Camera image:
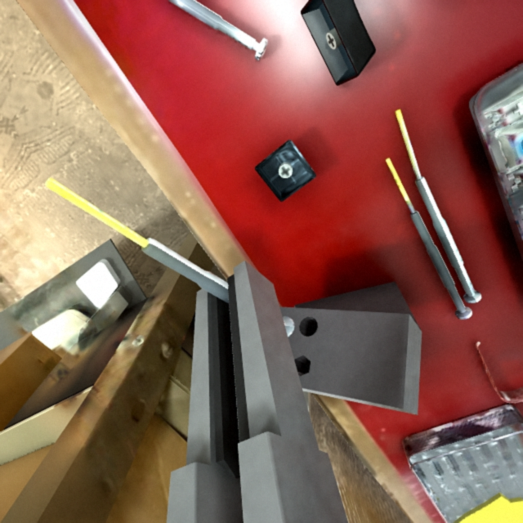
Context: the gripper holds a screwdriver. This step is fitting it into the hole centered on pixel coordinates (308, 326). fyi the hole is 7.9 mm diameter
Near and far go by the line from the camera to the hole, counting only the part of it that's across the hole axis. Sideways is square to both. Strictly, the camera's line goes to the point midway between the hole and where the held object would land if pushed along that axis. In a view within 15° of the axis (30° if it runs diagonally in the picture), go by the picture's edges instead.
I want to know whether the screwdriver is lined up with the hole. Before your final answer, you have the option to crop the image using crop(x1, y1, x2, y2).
crop(250, 290, 350, 390)
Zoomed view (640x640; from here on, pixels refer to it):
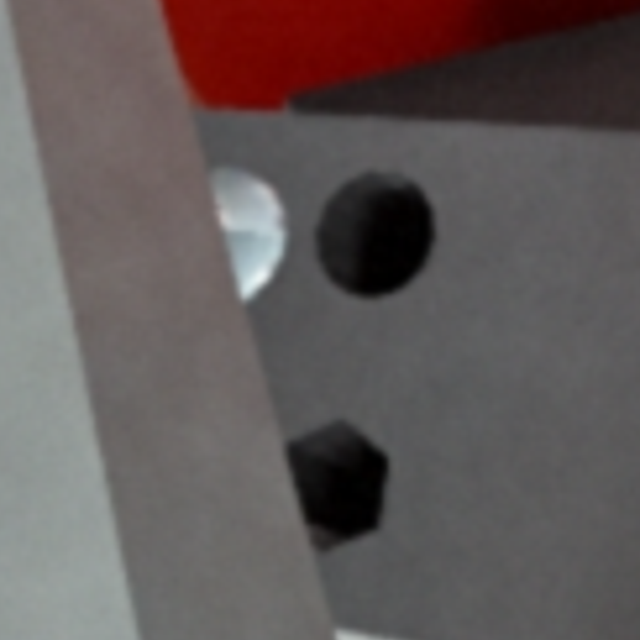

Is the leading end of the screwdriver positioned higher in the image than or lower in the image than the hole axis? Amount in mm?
4.5 mm lower

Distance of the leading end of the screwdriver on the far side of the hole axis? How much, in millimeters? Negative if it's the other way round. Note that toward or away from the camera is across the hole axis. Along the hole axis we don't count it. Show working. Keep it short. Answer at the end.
Leading end at [231, 243], hole at [374, 233]
Gap along the axis ≈ 19.3 mm
Pushed straight in, it lands at [387, 331]
Its miss has a component of 59.8 px to the near side
Scale that way ≈ 15.09 px/mm
Offset = 59.8 / 15.09 = 4.0 mm
Answer: -4.0

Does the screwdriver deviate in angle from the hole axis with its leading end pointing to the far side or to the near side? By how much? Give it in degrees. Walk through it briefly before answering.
If it were straight, the screwdriver would be seen about 33° from end-on
It's seen about 38° from end-on
Its back end leans 38 - 33 = 5° to the far side, so its leading end points to the near side
Answer: 5 degrees to the near side
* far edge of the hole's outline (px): [324, 204]
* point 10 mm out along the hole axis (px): [298, 185]
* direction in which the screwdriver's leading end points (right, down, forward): [0.58, 0.45, 0.67]
